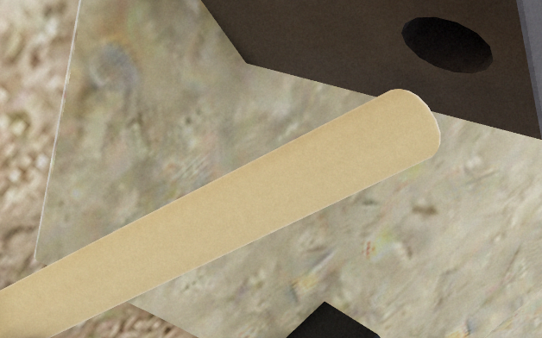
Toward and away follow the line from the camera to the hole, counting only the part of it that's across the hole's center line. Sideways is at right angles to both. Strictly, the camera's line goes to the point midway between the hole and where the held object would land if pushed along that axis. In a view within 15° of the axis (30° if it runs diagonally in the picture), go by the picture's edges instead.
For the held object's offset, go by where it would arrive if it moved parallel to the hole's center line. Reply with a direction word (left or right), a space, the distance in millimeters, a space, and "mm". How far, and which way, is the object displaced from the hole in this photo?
right 5 mm
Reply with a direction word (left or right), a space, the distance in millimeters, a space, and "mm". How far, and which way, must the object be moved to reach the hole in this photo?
left 5 mm
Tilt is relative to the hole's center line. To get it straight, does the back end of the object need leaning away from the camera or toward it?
Toward the camera
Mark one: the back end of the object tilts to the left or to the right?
left
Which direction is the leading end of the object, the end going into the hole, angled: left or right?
right
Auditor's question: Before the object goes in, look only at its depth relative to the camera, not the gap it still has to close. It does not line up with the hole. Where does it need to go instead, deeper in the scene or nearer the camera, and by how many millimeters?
Deeper in the scene, 3 mm
